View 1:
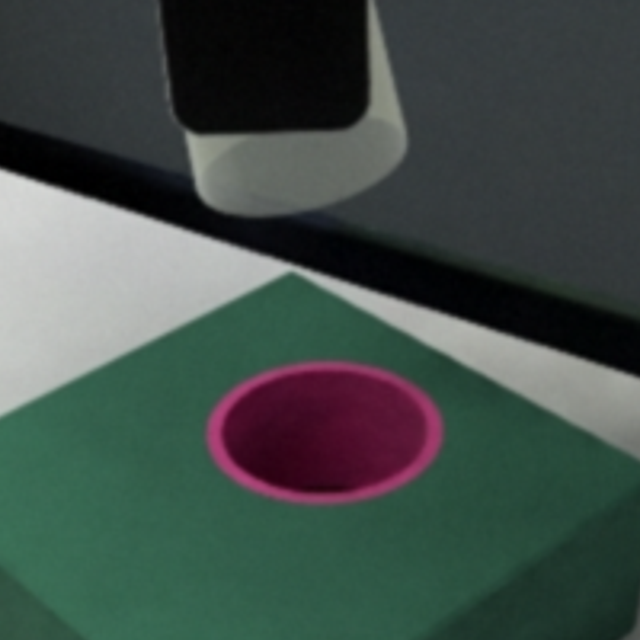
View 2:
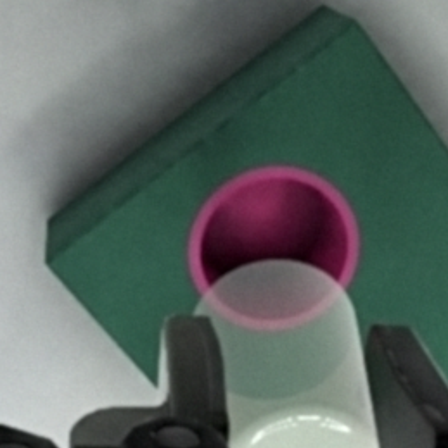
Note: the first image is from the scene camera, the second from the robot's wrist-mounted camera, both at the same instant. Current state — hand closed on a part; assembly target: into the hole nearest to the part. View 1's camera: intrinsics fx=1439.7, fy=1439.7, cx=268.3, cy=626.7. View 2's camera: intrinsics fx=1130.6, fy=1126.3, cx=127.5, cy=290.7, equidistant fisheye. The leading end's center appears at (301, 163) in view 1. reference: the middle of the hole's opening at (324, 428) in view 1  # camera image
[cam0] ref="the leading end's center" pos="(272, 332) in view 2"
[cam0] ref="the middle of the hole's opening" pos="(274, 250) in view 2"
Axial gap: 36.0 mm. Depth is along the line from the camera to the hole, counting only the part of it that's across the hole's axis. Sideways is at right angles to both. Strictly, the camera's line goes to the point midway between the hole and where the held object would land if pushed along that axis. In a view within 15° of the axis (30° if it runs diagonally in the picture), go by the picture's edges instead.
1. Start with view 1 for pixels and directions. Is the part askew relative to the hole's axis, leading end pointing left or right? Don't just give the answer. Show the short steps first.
Leading end at (301, 163)
10 mm back along its center line: (283, 85)
If it were straight, that would be at (299, 85)
The difference has a component of 15.3 px left
At about 8.34 px/mm, that's 15.3 / 8.34 = 1.8 mm
Its rear end leans asin(1.8 / 10) = 10° that way, so its leading end points right
Answer: Right

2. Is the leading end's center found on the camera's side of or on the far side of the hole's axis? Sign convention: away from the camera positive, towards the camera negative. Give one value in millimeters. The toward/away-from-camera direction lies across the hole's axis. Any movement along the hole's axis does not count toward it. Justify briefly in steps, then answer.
View 1: leading end at (301, 163), hole at (324, 428)
View 2: leading end at (272, 332), hole at (274, 250)
Let g be the gap along the axis, d the offset away from view 1's camera, and s the offset to the right in view 1
s ≈ -2.3 mm
In view 1 it looks 32.8 mm out along the axis: 0.81 g + 0.59 d = 32.8
In view 2 it looks -6.6 mm across the axis (right is positive): -0.84 d + 0.54 s = -6.6
Solving: g = 35.8 mm, d = 6.4 mm
Answer: 6.4

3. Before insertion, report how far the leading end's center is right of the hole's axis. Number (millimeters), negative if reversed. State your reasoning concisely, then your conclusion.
Leading end at (301, 163), hole at (324, 428)
Gap along the axis ≈ 36.0 mm
Pushed straight in, it lands at (307, 402)
Its miss has a component of 16.2 px left
Scale that way ≈ 7.13 px/mm
Offset = 16.2 / 7.13 = 2.3 mm
Answer: -2.3

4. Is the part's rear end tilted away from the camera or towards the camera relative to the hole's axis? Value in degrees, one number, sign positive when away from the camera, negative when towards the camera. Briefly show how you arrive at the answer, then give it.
If it were straight, the part would be seen about 64° from end-on
It's seen about 66° from end-on
Its rear end leans 66 - 64 = 2° away from the camera, so its leading end points towards the camera
Answer: 2
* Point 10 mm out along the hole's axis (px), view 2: (284, 267)
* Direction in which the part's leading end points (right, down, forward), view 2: [0.00, -0.51, 0.86]
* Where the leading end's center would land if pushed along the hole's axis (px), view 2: (240, 260)
